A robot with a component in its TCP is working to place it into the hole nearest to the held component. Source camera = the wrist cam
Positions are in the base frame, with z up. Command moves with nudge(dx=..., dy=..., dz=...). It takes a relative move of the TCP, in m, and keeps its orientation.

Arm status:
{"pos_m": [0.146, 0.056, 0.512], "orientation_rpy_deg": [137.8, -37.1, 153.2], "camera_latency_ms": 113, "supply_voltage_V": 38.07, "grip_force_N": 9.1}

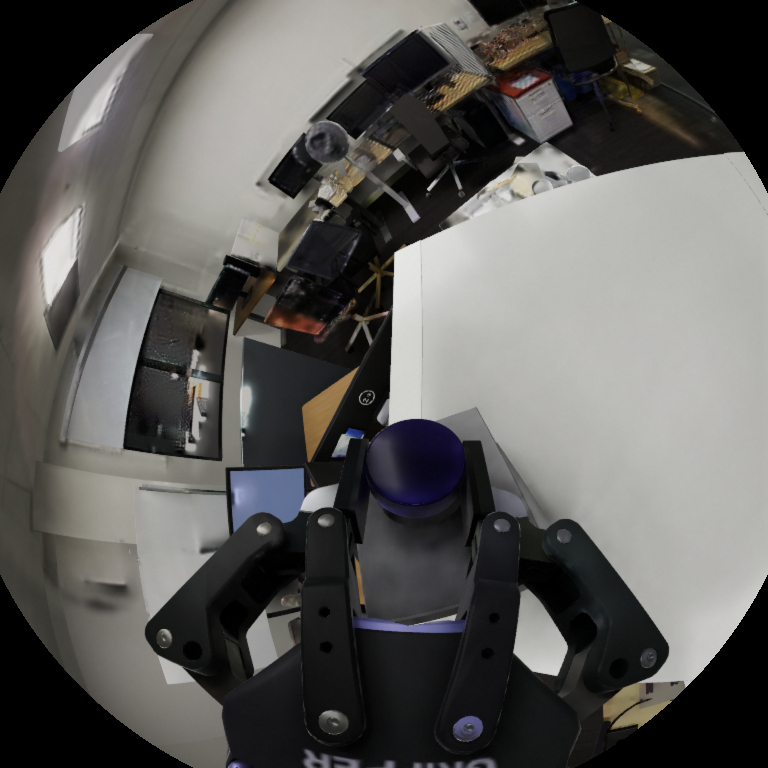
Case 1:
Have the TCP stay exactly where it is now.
nudge(dx=0.000, dy=0.000, dz=0.000)
